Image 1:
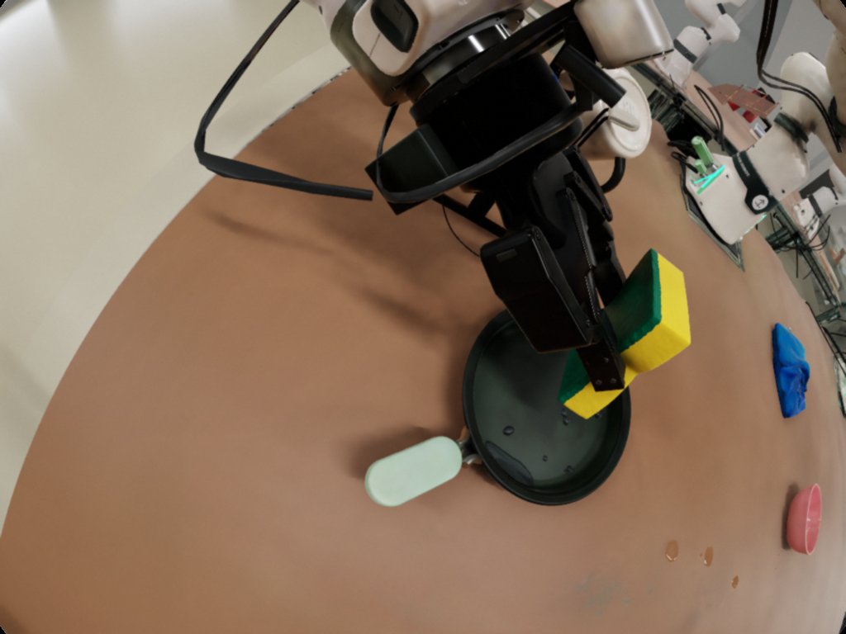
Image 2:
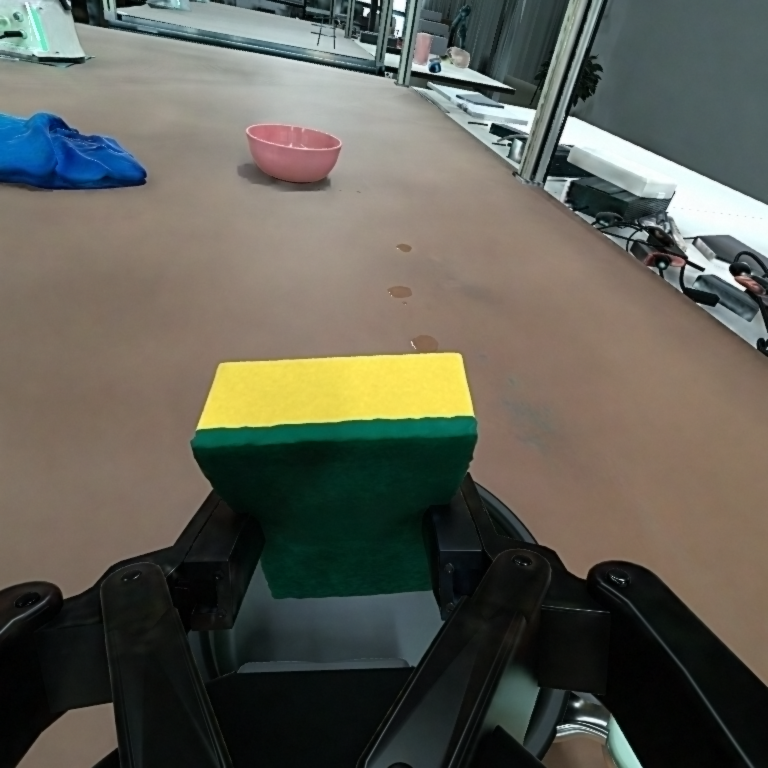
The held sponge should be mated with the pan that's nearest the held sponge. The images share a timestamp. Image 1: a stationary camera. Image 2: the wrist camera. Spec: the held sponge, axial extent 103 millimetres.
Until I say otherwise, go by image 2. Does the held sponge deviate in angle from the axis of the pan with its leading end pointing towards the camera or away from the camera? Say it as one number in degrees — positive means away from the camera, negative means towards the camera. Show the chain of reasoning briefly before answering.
Leading end at (349, 562)
50 mm back along its center line: (339, 498)
If it were straight, that would be at (368, 480)
The difference has a component of 23.0 px towards the camera
At about 2.31 px/mm, that's 23.0 / 2.31 = 10.0 mm
Its tail end leans asin(10.0 / 50) = 12° that way, so its leading end points away from the camera
Answer: 12
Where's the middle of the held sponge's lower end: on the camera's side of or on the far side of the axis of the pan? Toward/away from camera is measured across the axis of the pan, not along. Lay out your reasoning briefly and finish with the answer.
Image 2: leading end at (349, 562), pan at (387, 582)
Image 1: leading end at (580, 371), pan at (560, 399)
Let g be the gap along the axis, d the offset away from image 2's camera, and s the offset to the right in image 2
s ≈ -17.4 mm
In image 2 it looks 2.1 mm out along the axis: 0.53 g + 0.84 d + 0.06 s = 2.1
In image 1 it looks -15.7 mm across the axis (down is positive): 0.87 d + 0.5 s = -15.7
Solving: g = 18.7 mm, d = -8.0 mm
Answer: camera's side
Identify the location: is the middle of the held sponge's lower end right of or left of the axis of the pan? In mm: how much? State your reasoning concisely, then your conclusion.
Leading end at (349, 562), pan at (387, 582)
Gap along the axis ≈ 18.7 mm
Pushed straight in, it lands at (344, 586)
Its miss has a component of 40.4 px left
Scale that way ≈ 2.32 px/mm
Offset = 40.4 / 2.32 = 17.4 mm
Answer: left, 17.4 mm
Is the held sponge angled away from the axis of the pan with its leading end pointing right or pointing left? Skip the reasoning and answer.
right
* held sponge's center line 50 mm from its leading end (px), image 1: (620, 335)
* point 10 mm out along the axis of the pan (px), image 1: (568, 396)
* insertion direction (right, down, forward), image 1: [-0.27, 0.36, 0.89]
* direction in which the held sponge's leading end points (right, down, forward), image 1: [-0.24, 0.58, 0.78]
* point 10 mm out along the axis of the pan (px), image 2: (391, 569)
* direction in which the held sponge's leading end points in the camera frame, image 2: [0.02, 0.68, 0.73]
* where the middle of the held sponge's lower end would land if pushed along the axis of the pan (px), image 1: (566, 377)
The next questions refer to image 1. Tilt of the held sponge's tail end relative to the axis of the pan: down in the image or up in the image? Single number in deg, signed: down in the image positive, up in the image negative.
-14
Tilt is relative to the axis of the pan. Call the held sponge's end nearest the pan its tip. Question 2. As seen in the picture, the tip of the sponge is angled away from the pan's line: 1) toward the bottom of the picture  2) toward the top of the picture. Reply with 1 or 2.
1
